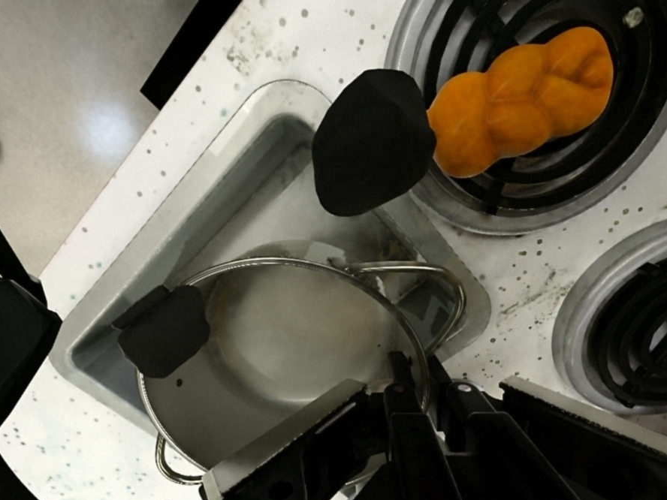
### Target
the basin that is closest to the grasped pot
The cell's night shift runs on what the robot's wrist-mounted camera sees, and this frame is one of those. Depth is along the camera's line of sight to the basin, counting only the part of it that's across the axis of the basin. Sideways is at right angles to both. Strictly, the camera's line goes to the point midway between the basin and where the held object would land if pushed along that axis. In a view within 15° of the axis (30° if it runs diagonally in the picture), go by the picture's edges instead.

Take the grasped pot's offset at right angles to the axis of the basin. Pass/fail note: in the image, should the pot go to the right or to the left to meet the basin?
To the left

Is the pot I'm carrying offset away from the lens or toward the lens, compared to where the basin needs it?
It's offset toward the lens.

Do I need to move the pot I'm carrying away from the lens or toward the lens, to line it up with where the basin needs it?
I need to move it away from the lens.

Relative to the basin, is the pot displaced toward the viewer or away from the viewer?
Toward the viewer
